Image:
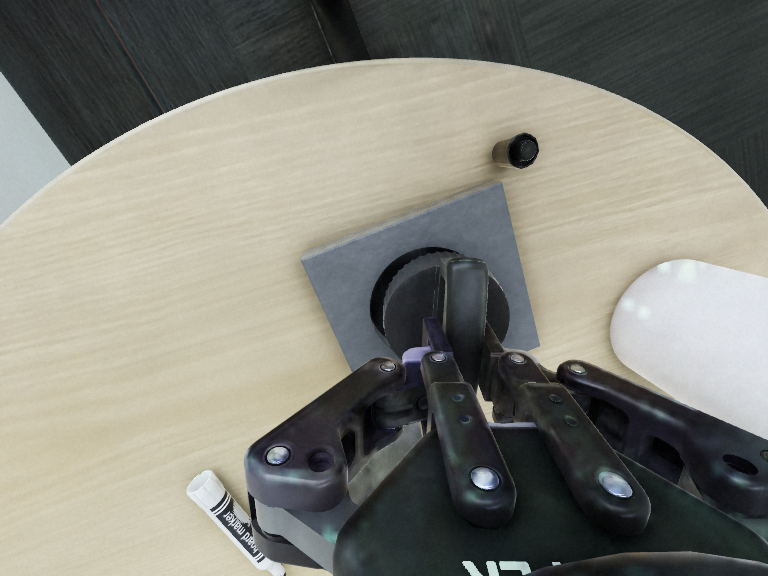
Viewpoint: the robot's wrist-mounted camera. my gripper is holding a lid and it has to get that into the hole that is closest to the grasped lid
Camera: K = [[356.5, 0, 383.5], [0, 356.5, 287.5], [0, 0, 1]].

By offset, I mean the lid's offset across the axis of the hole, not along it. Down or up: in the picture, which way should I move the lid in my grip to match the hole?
down
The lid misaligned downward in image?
No
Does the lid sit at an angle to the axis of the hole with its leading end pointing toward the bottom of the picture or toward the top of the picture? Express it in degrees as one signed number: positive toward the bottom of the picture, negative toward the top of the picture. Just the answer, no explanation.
-4
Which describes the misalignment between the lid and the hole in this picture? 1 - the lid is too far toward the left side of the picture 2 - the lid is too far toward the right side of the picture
2
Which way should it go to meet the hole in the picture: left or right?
Left
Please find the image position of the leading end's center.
(441,306)
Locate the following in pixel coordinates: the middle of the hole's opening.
(429,305)
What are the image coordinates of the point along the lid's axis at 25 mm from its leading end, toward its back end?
(447,326)
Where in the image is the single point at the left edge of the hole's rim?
(369,308)
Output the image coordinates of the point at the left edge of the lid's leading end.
(382,305)
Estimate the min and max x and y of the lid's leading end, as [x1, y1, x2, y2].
[383, 250, 499, 356]
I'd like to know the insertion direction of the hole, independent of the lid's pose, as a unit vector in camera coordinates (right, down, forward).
[-0.13, -0.31, 0.94]
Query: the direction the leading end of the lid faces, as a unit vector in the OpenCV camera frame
[0.01, -0.38, 0.93]
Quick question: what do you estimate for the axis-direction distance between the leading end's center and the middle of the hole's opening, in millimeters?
6.4
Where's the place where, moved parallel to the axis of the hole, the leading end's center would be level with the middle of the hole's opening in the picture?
(438,302)
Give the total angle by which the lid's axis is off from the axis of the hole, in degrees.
9
